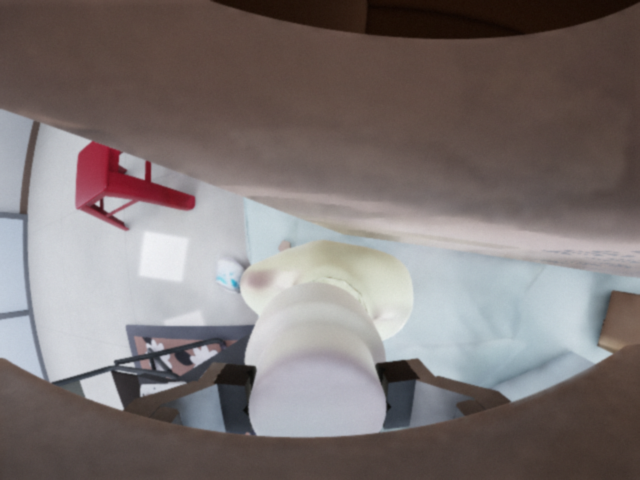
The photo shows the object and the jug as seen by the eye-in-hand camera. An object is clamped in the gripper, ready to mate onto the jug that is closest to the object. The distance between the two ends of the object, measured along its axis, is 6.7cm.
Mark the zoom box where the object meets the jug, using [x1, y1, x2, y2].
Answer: [110, 150, 390, 430]
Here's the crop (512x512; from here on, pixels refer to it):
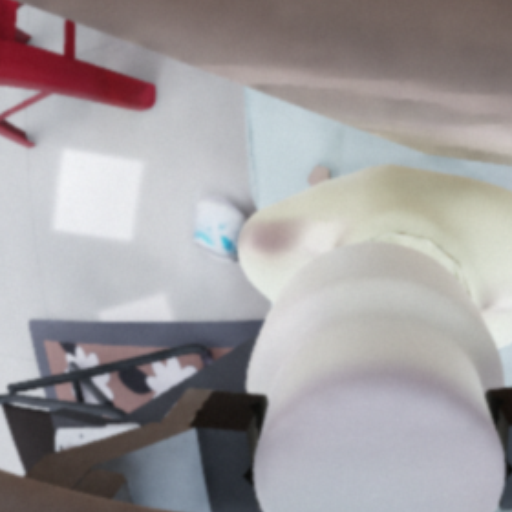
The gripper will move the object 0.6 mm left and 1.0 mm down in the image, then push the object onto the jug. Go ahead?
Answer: Not yet. That move goes the wrong way. Swing the object's tail end 13° left, pivoting on its leading end. Move the object 0.6 mm left and 1.0 mm up in the image. Then slide it straight on.
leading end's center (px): x=373, y=343
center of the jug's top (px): x=396, y=305
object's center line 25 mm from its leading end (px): x=375, y=381
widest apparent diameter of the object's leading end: 209 px
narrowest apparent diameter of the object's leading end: 191 px
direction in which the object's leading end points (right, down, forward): [-0.03, 0.00, 1.00]
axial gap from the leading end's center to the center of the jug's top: 39.8 mm
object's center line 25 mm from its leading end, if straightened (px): x=349, y=377
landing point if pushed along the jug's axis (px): x=398, y=308
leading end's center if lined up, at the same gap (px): x=371, y=340
